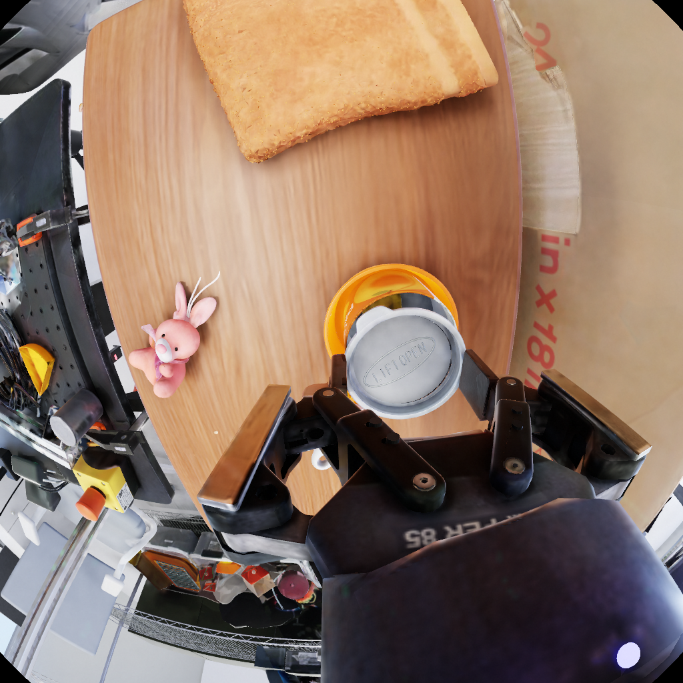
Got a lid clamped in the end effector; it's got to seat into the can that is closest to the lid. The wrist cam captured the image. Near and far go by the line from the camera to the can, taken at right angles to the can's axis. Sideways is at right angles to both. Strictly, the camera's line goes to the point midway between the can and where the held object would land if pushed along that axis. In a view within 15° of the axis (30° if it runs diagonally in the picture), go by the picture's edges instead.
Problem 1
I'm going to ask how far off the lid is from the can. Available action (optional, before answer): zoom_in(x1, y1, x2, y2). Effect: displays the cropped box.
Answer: zoom_in(300, 240, 540, 480)
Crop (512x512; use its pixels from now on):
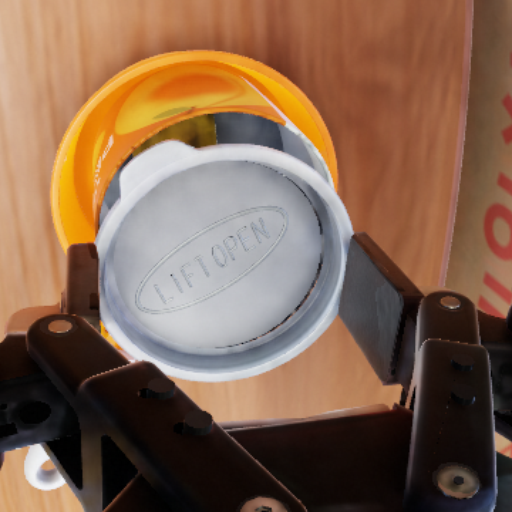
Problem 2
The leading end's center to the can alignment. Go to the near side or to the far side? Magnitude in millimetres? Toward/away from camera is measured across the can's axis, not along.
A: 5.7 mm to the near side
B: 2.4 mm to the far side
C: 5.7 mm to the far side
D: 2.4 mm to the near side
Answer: A
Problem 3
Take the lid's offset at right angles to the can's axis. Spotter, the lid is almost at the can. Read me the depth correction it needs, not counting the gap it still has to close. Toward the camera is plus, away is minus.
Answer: +5.7 mm
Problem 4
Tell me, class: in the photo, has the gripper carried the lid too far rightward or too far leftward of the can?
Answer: It has carried it too far leftward.
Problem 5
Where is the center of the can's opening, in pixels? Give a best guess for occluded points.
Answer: (219, 227)
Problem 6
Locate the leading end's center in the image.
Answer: (220, 258)
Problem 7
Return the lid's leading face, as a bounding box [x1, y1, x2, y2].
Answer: [101, 146, 332, 353]
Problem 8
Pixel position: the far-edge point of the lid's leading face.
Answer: (254, 345)
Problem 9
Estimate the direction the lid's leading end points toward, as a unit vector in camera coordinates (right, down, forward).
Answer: [-0.01, -0.42, 0.91]
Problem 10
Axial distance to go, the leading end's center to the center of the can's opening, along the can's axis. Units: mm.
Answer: 5.0 mm
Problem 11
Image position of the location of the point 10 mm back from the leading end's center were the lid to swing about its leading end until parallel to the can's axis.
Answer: (227, 277)
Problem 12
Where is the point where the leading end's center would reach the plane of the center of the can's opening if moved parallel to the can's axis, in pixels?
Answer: (216, 249)
